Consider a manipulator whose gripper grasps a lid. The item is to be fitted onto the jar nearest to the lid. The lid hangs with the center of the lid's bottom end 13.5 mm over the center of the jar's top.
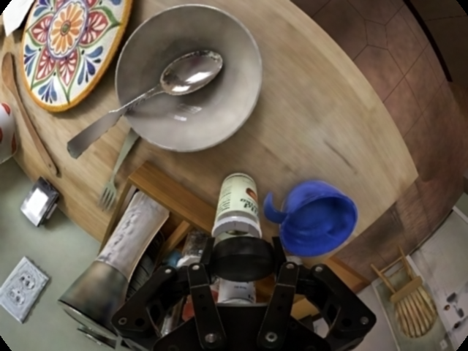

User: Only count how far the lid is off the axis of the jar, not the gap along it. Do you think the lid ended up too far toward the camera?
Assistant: Yes

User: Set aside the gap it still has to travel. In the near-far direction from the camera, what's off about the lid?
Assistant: It's too near the camera.

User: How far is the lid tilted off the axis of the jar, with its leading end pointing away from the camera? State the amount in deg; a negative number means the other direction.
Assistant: -9.3

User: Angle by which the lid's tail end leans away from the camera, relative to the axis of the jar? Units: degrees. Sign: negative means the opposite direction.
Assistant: +9.3

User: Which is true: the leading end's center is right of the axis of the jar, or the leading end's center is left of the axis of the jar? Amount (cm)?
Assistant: 0.64 cm right

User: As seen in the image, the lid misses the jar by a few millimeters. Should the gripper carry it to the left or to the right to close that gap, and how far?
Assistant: To the left, 6.4 mm

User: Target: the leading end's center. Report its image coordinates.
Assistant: (243, 253)

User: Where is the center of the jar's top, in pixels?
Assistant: (236, 247)

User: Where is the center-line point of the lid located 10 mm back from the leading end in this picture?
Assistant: (243, 264)

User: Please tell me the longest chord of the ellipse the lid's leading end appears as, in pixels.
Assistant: 61

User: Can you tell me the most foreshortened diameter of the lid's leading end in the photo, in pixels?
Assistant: 32

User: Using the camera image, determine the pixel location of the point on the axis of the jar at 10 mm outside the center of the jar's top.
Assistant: (235, 255)

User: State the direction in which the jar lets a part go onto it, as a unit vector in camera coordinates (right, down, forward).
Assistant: [0.04, -0.44, 0.90]

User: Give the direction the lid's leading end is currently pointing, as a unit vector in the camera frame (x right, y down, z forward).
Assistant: [0.03, -0.58, 0.81]

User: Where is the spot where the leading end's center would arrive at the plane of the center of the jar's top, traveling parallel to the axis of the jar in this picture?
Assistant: (243, 242)

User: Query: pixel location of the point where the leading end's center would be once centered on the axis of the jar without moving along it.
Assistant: (235, 258)

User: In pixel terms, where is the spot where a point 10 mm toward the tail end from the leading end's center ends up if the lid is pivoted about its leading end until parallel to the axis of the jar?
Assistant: (243, 263)

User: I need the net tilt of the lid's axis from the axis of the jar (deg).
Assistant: 9.3
